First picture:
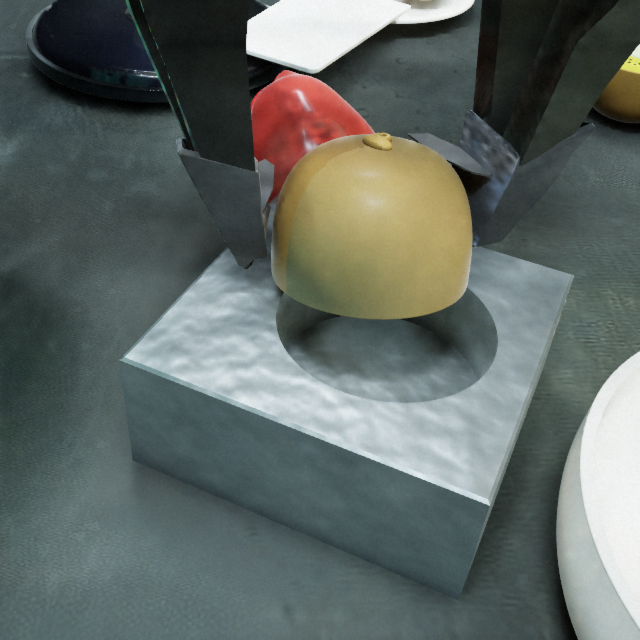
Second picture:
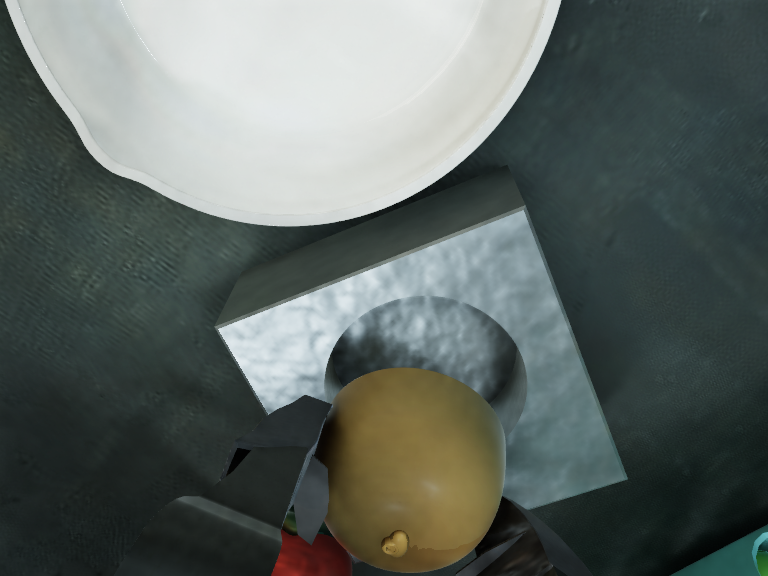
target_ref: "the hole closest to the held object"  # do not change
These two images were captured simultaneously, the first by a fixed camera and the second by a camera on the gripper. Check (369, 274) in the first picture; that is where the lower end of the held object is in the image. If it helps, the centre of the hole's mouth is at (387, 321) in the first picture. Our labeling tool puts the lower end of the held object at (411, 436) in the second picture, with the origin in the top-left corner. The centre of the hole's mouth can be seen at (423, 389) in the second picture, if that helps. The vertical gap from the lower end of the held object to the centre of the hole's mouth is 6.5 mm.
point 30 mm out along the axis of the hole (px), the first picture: (404, 214)
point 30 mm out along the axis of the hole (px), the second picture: (426, 464)
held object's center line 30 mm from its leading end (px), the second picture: (397, 535)
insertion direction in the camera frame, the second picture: [0.03, -0.42, 0.91]
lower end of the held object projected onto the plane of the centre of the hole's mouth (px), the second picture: (411, 421)
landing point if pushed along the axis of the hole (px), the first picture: (367, 295)

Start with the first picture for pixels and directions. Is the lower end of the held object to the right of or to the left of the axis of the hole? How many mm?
left, 5.7 mm

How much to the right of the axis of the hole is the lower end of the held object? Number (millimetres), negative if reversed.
-5.7

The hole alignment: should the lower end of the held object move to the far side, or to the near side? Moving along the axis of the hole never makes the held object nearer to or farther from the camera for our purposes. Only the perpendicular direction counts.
near side

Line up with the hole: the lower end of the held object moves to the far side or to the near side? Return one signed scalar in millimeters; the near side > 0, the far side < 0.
8.5

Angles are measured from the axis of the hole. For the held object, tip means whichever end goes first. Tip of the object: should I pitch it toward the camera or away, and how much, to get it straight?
Away, 11°

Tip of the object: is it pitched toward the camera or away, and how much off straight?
Toward, 11°

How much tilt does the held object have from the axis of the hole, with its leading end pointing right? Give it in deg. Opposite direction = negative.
4

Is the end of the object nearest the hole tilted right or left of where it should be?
right

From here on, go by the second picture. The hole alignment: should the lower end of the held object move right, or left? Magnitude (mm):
right, 3.2 mm

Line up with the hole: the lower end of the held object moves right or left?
right
